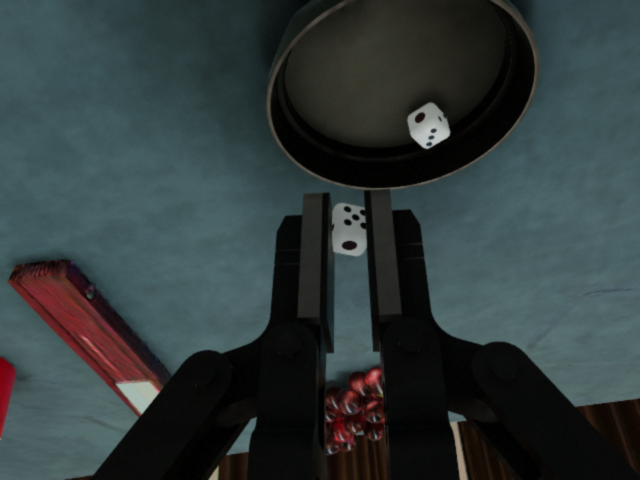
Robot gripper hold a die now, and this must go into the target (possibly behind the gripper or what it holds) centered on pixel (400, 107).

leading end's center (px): (348, 214)
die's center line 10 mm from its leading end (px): (349, 242)
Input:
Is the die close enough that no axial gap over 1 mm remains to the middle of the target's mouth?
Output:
no
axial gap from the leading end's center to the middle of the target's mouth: 34.3 mm
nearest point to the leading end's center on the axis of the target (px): (418, 195)
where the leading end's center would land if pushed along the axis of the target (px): (338, 126)
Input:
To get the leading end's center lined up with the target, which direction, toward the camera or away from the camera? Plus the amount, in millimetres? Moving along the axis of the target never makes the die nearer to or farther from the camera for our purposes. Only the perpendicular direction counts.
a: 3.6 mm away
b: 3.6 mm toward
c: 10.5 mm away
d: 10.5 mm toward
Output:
b
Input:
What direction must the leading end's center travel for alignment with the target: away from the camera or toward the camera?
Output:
toward
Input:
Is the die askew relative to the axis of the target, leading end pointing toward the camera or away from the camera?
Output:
away
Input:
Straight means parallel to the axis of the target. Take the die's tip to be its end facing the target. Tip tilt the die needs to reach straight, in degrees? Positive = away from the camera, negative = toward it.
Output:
-5.7°
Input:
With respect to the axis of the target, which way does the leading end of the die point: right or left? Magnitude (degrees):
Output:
right, 3.7°
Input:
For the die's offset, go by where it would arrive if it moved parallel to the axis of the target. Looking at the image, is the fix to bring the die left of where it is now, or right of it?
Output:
The fix is to bring it right.
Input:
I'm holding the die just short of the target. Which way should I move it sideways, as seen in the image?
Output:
Right.
